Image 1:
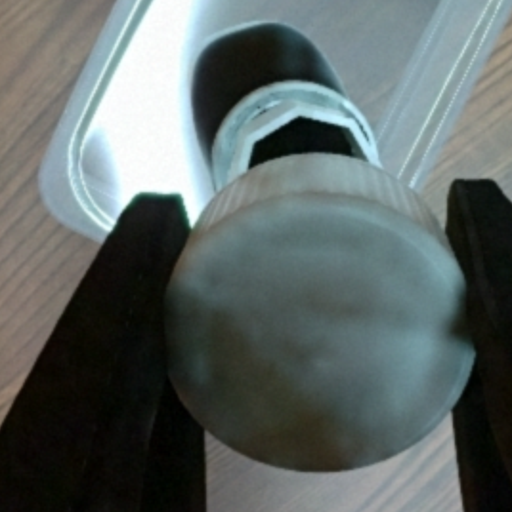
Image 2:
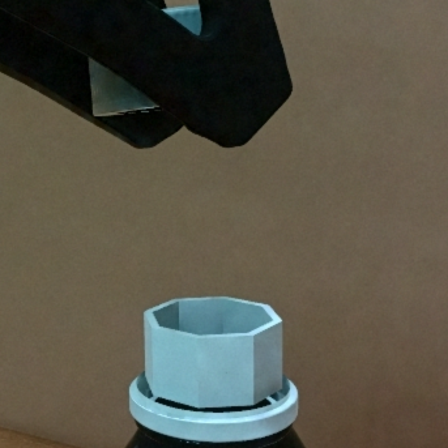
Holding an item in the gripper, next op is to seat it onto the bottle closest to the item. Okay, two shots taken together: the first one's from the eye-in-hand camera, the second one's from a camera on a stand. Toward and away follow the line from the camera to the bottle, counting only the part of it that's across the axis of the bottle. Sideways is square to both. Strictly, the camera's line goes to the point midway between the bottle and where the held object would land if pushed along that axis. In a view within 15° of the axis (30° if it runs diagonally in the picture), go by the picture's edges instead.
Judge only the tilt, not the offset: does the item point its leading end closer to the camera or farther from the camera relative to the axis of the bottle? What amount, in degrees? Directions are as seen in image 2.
Closer, 8°
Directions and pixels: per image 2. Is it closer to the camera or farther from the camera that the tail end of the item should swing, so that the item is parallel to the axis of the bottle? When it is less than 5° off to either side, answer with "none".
Closer
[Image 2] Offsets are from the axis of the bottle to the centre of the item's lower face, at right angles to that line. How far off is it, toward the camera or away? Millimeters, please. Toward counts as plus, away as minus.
-3.1 mm
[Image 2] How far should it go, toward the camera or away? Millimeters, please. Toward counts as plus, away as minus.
+3.1 mm
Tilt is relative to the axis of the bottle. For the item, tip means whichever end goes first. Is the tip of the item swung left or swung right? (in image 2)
It's swung right.
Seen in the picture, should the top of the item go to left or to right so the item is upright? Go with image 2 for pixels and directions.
right
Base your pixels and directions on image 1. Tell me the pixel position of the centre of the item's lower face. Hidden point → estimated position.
x=318, y=285
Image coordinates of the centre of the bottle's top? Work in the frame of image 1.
x=308, y=182
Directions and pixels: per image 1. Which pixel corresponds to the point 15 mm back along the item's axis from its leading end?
x=318, y=347
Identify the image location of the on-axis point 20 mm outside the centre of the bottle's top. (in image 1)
x=333, y=213
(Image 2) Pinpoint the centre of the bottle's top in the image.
x=211, y=316
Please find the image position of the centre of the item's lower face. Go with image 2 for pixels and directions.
x=178, y=106
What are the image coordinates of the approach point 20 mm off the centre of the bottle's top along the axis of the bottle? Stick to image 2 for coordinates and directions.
x=210, y=205
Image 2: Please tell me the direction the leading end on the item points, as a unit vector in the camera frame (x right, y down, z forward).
[0.12, 0.99, 0.02]
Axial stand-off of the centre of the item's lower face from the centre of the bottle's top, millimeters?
37.1 mm
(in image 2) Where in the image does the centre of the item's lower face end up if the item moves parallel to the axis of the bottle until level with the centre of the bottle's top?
x=181, y=310
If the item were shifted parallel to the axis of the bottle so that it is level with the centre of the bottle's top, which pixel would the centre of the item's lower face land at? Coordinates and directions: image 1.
x=277, y=205
